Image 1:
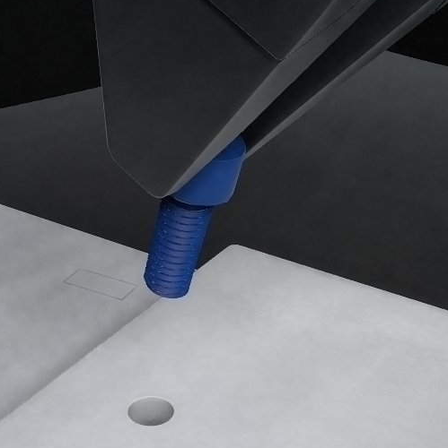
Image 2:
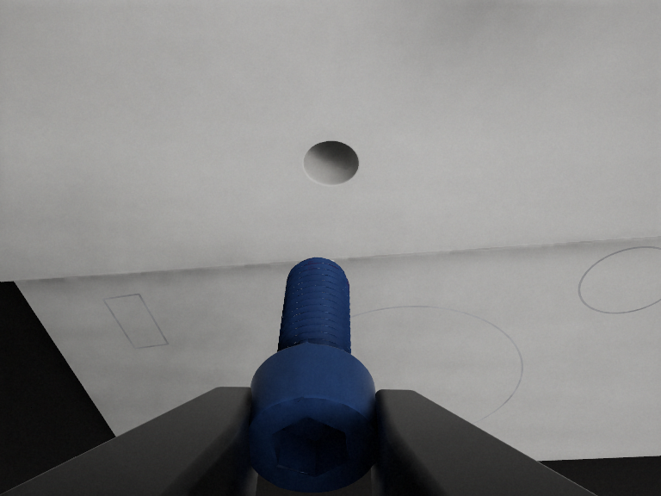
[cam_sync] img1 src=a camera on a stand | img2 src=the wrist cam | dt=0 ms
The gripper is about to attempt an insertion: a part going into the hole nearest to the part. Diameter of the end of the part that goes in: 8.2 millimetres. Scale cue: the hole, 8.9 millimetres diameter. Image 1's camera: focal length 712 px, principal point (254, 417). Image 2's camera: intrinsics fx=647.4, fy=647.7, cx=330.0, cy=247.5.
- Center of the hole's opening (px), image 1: (150, 410)
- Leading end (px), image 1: (166, 283)
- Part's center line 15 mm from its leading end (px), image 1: (184, 211)
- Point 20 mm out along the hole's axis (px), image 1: (149, 326)
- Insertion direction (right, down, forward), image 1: [-0.08, 0.76, 0.64]
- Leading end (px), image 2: (317, 283)
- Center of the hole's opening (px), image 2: (331, 164)
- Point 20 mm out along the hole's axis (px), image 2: (330, 248)
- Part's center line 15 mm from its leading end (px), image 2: (315, 358)
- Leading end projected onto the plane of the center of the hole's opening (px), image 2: (321, 150)
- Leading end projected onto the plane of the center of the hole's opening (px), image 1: (166, 412)
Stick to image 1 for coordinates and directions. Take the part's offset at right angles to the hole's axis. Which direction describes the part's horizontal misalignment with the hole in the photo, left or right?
Right
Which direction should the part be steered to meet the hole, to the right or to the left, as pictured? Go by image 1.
It should be steered to the left.
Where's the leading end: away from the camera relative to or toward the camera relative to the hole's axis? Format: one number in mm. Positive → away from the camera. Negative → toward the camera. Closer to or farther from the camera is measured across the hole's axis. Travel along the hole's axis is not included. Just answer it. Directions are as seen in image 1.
-1
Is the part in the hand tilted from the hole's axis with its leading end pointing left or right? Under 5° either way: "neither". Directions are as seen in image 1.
Left
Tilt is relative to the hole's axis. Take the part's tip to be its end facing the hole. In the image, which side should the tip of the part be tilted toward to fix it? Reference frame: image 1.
Right
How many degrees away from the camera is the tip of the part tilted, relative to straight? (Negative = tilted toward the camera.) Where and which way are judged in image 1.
10°
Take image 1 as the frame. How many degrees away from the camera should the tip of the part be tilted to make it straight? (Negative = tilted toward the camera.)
-10°
